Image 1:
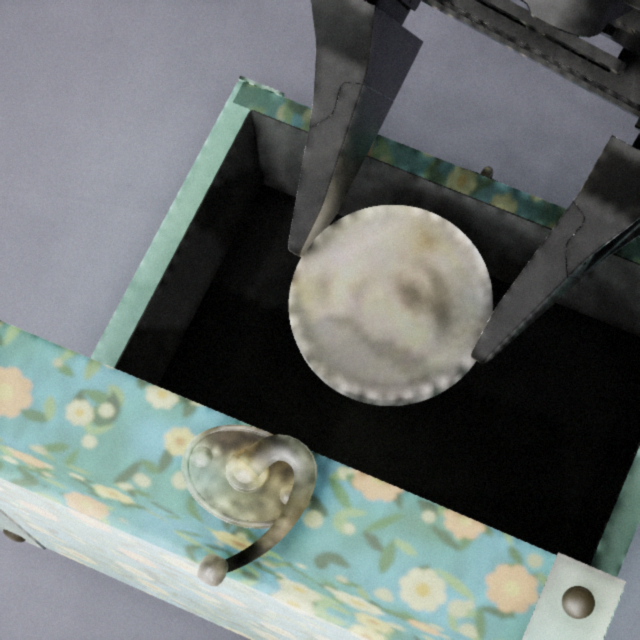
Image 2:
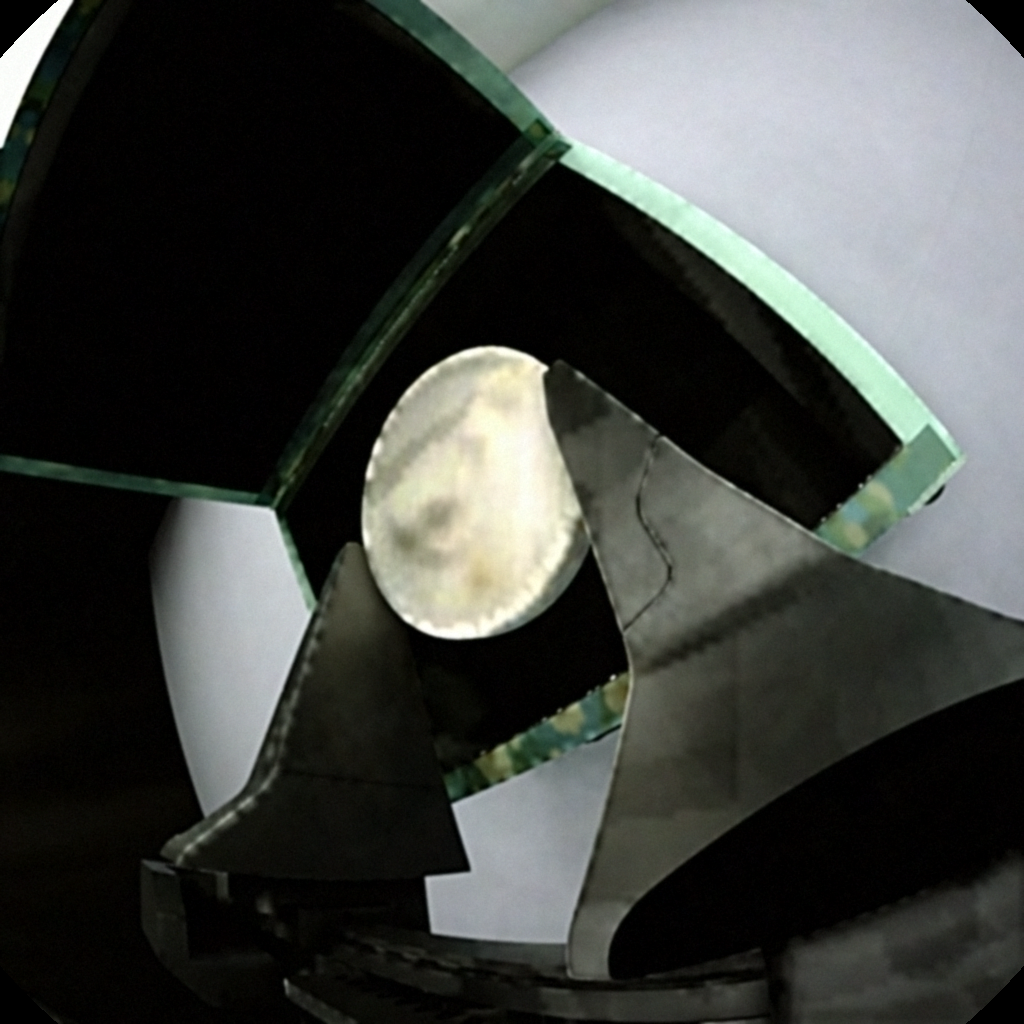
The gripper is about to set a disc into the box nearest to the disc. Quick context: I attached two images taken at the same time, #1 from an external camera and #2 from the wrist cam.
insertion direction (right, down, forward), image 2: [0.57, 0.05, 0.82]
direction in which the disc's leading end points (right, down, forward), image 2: [0.60, 0.15, 0.78]
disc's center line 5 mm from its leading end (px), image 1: [390, 304]
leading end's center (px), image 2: [478, 493]
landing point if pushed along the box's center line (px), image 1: [391, 320]
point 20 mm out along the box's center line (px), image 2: [406, 480]
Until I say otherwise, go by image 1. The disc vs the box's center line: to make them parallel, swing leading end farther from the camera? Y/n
no
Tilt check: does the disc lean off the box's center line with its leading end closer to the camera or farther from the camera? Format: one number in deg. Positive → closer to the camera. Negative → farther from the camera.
-4.9
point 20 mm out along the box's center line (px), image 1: [400, 324]
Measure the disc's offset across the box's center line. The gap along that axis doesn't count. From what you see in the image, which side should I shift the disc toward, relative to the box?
The right
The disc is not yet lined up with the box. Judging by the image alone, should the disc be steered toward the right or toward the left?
Toward the right
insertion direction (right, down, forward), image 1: [0.04, 0.36, 0.93]
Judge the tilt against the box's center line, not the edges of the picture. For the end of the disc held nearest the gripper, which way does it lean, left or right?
left
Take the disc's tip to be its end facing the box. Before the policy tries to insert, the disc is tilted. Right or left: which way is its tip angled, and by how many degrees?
Right, 3.7 degrees
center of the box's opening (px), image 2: [470, 489]
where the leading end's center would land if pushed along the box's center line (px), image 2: [502, 497]
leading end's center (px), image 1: [391, 309]
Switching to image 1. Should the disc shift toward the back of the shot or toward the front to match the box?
Toward the front
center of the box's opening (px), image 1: [400, 349]
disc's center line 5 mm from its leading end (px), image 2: [461, 489]
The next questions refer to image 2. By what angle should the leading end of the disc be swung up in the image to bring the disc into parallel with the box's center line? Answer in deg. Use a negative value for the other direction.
+5.1
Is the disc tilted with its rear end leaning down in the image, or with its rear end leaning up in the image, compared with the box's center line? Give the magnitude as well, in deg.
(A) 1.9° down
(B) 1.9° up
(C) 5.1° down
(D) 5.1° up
D
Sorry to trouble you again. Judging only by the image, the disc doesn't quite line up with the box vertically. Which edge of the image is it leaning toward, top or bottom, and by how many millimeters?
Bottom, 0.7 mm
